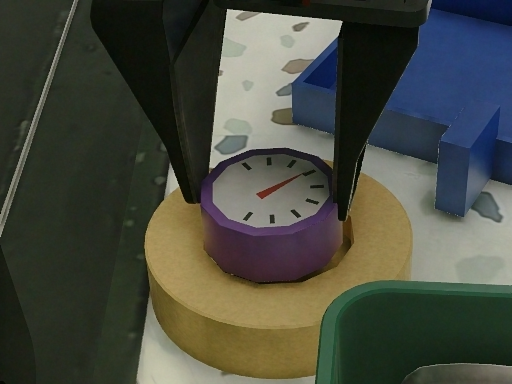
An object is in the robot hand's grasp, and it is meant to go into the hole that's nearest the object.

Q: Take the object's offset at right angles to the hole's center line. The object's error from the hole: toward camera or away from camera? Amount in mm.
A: Toward camera, 4.8 mm.
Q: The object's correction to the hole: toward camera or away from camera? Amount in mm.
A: Away from camera, 4.8 mm.
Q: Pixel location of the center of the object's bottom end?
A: (273, 235)
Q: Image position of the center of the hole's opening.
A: (278, 232)
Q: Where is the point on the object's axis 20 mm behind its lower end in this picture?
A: (270, 189)
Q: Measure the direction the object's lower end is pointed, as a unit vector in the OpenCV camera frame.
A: [0.05, 0.78, 0.62]
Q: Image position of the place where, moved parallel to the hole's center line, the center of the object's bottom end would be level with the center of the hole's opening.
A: (273, 242)
